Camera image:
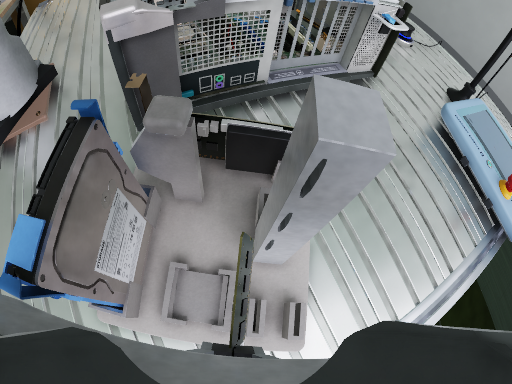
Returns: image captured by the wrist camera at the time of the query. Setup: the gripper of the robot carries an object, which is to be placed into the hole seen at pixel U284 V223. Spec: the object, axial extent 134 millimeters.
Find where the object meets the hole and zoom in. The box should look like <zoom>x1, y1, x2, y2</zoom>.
<zoom>150, 174, 360, 384</zoom>
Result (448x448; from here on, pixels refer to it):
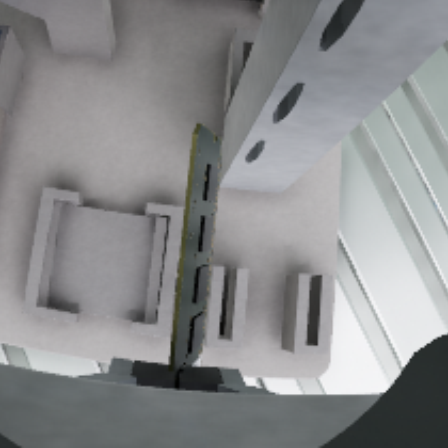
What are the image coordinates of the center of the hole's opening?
[286, 104]
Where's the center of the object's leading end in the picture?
[210, 131]
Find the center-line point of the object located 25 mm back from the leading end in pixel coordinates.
[200, 229]
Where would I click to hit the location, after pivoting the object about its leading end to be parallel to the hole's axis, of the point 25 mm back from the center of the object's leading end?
[199, 228]
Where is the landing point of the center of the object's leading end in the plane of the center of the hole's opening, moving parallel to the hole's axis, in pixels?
[214, 90]
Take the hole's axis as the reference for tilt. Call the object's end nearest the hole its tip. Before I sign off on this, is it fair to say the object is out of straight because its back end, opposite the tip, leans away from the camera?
Yes
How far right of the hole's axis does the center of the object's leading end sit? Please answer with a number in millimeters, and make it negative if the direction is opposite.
-19.6
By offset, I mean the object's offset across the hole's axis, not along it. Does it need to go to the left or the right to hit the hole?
right
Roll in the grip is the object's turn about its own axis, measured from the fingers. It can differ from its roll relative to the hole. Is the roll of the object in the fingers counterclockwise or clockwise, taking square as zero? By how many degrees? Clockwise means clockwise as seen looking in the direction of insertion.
counterclockwise, 16°
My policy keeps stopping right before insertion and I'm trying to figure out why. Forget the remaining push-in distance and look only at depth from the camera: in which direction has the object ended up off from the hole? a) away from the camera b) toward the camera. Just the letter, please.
b
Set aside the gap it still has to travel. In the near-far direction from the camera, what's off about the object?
It's too near the camera.
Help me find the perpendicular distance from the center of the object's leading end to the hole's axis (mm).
20.6 mm
